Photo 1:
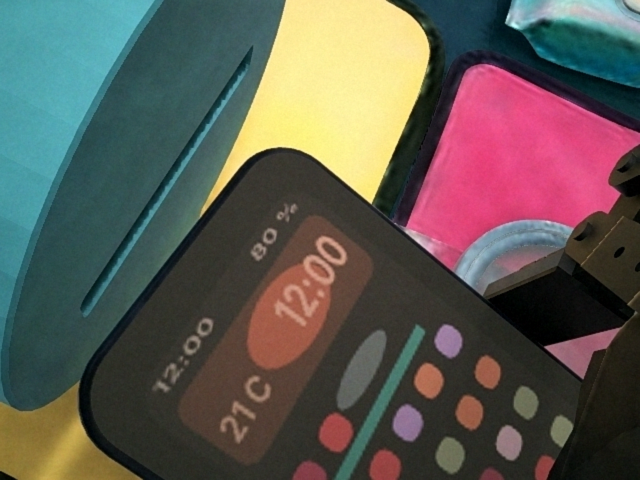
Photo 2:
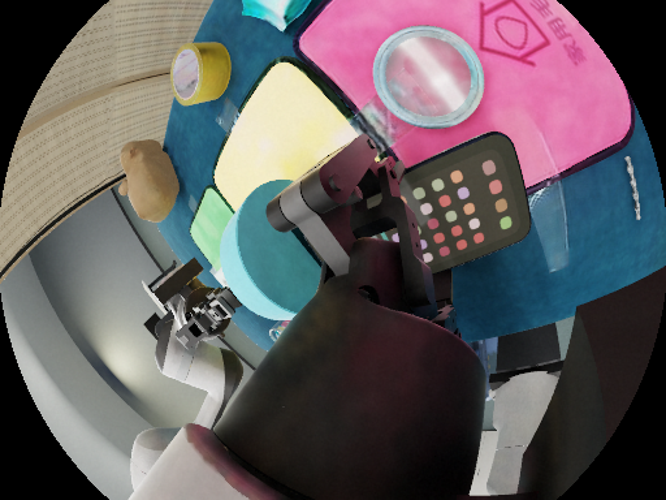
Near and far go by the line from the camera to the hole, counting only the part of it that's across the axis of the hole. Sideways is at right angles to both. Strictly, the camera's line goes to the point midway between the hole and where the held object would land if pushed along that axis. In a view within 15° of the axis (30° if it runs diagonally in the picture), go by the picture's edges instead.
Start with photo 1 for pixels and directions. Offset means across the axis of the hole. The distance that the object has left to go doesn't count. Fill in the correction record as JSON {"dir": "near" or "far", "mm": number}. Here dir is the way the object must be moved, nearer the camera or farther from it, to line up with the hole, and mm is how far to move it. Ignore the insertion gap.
{"dir": "far", "mm": 18}
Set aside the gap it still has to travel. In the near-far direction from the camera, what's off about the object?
It's too near the camera.
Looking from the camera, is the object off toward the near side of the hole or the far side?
Near side
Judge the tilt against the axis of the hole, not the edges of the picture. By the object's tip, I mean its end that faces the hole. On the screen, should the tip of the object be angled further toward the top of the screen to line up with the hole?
No
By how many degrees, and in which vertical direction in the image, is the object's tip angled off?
10° up
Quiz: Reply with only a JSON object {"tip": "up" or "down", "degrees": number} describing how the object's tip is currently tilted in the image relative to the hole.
{"tip": "up", "degrees": 10}
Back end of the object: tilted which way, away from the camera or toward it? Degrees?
Away from the camera, 9°
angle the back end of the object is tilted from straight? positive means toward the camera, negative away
-9°
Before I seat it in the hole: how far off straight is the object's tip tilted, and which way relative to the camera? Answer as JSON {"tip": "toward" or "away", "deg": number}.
{"tip": "toward", "deg": 9}
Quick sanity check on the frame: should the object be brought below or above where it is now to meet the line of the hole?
Above
